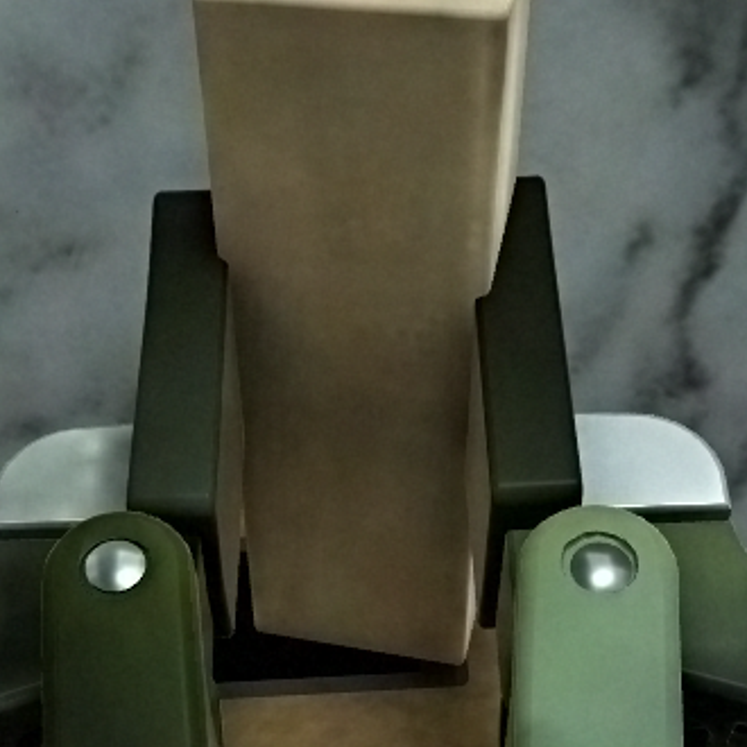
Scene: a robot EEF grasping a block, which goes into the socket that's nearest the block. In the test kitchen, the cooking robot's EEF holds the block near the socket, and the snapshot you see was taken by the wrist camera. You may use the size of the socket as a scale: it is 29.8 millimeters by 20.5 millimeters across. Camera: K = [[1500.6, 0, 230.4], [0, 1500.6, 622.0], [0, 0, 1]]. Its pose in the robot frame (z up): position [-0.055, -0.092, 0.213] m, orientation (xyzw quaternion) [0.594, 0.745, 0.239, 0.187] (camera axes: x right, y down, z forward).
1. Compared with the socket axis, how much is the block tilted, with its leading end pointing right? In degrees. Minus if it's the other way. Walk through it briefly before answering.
Leading end at [371, 602]
50 mm back along its center line: [368, 243]
If it were straight, that would be at [365, 242]
The difference has a component of 2.2 px right
At about 11.01 px/mm, that's 2.2 / 11.01 = 0.2 mm
Its tail end leans asin(0.2 / 50) = 0° that way
Answer: 0

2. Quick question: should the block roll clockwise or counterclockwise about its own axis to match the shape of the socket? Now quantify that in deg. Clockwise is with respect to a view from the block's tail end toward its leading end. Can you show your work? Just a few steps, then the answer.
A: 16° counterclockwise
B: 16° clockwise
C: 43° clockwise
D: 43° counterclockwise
Across its leading end, its midline runs from [270, 586] to [475, 618]
Matched to the socket, that would run from [266, 607] to [476, 596]
So it's rolled about 16° clockwise
Answer: A

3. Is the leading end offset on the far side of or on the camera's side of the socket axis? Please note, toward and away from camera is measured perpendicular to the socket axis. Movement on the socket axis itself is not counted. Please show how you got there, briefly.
Leading end at [371, 602], socket at [303, 610]
Gap along the axis ≈ 3.0 mm
Pushed straight in, it lands at [371, 618]
Its miss has a component of 11.2 px towards the camera
Scale that way ≈ 6.4 px/mm
Offset = 11.2 / 6.4 = 1.7 mm
Answer: Camera's side

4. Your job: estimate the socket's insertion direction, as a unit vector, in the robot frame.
[0.92, 0.30, -0.25]

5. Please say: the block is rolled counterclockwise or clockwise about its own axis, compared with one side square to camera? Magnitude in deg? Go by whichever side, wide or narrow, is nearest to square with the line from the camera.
Clockwise, 13°

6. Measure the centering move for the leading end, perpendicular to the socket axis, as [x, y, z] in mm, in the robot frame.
[1.9, -7.6, -2.0]

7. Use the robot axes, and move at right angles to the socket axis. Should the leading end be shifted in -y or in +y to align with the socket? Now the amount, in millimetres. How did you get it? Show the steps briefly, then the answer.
Move right ≈ -7.9 mm, along [-0.30, 0.95, 0.04]
Move away from the camera ≈ 1.7 mm, along [-0.25, -0.04, -0.97]
y: -7.9 × 0.95 + 1.7 × -0.04 = -7.6 mm
Answer: -y, 7.6 mm

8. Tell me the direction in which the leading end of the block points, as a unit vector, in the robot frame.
[0.92, 0.29, -0.25]

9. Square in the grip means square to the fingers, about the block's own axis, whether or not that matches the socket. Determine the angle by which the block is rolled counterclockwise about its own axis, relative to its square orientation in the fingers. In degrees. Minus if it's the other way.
-13
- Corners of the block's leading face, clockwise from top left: [285, 540], [486, 571], [463, 668], [253, 633]
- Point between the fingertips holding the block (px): [350, 260]
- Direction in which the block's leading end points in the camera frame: [0.08, 0.64, 0.76]
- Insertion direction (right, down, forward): [0.08, 0.65, 0.76]
